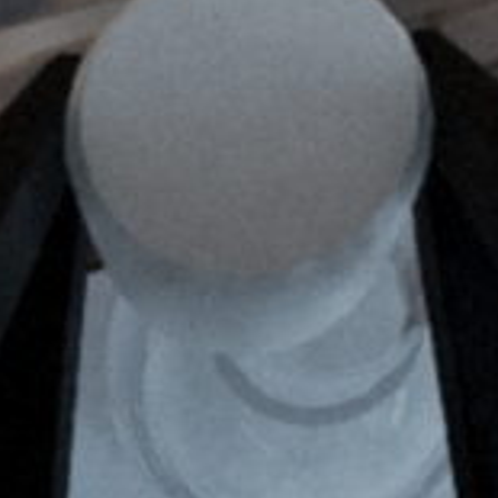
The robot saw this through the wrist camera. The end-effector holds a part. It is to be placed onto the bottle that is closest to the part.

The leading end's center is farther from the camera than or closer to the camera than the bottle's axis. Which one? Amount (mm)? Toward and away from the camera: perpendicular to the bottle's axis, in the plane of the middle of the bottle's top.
0.4 mm farther

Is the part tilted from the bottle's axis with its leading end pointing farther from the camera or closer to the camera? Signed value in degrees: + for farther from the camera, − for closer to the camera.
0

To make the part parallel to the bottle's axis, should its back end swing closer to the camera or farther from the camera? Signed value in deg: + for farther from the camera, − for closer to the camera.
0
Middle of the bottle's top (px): (326, 275)
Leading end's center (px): (246, 203)
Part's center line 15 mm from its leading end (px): (247, 160)
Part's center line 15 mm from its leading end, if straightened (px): (245, 159)
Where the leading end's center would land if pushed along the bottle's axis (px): (248, 266)
